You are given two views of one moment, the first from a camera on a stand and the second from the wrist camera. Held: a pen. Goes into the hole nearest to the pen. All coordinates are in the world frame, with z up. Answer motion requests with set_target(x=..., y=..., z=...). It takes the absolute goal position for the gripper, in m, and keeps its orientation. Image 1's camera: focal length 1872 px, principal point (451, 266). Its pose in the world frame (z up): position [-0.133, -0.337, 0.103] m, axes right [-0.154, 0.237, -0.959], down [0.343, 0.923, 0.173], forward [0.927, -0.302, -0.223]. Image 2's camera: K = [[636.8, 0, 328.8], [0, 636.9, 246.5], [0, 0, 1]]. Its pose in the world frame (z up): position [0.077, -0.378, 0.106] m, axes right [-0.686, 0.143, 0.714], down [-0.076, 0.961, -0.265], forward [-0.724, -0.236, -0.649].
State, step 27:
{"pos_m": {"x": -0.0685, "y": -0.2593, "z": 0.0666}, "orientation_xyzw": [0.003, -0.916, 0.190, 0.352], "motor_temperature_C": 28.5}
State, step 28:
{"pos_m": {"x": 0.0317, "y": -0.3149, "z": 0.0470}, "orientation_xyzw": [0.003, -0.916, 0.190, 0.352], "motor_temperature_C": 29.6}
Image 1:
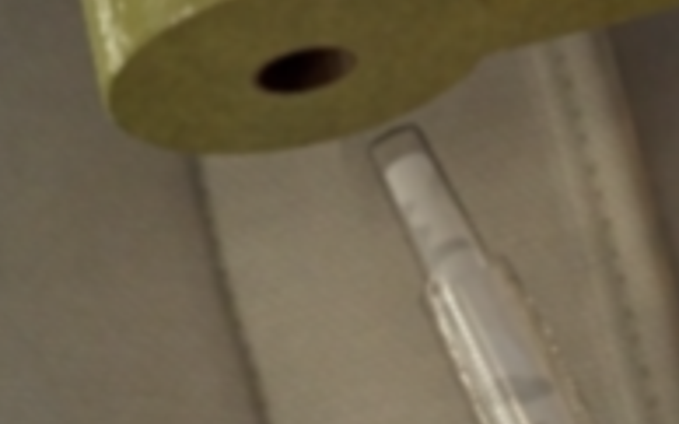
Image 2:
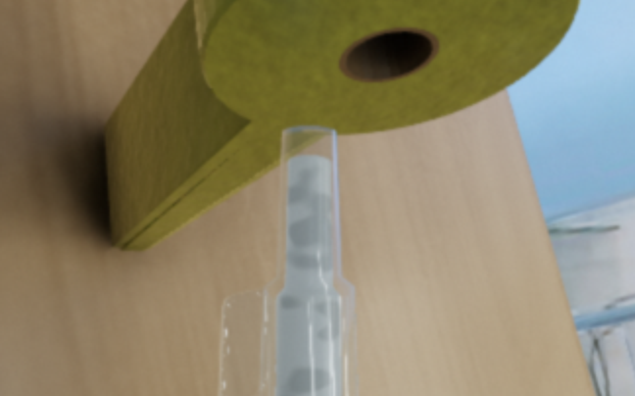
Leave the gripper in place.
set_target(x=0.0317, y=-0.3149, z=0.0470)

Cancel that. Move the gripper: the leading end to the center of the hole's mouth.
set_target(x=0.0267, y=-0.3209, z=0.0548)

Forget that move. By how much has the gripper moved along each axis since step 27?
{"x": 0.1002, "y": -0.0556, "z": -0.0196}
